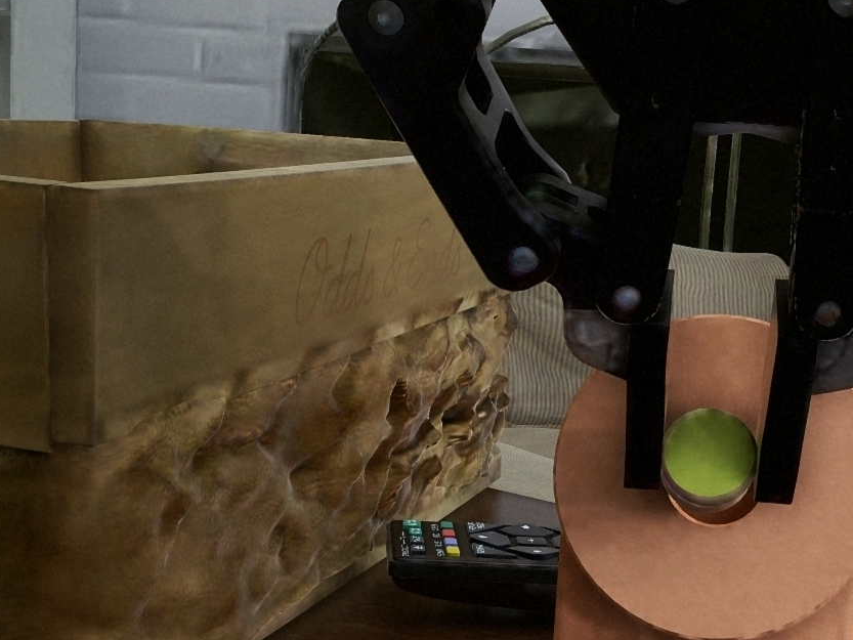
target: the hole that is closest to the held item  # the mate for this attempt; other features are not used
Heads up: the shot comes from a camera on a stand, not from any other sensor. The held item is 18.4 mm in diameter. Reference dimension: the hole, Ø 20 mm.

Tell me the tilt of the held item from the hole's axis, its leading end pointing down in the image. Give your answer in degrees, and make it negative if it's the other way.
6.6
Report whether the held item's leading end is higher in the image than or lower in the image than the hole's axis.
Higher
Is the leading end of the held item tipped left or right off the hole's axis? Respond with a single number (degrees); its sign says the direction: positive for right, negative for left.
-3.5
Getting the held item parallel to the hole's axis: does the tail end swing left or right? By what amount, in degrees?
Left, 3.5 degrees
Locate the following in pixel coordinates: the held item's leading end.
(706, 467)
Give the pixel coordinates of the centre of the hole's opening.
(715, 477)
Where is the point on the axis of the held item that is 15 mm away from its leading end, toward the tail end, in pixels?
(708, 458)
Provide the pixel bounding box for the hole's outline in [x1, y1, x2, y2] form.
[664, 427, 765, 527]
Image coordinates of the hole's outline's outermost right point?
(765, 477)
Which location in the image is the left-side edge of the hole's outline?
(664, 477)
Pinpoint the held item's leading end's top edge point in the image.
(705, 421)
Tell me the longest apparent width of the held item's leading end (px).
94 px
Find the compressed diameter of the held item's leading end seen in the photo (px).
91 px
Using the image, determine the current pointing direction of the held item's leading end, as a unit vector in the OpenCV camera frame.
[0.10, 0.16, 0.98]
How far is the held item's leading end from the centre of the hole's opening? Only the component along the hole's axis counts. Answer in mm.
Can't tell exactly from nearly end-on: probably 0 to 13 mm. A side view would help.
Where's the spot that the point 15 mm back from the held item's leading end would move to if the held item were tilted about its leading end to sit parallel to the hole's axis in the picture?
(703, 467)
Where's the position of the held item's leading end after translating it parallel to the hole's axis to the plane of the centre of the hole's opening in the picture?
(706, 467)
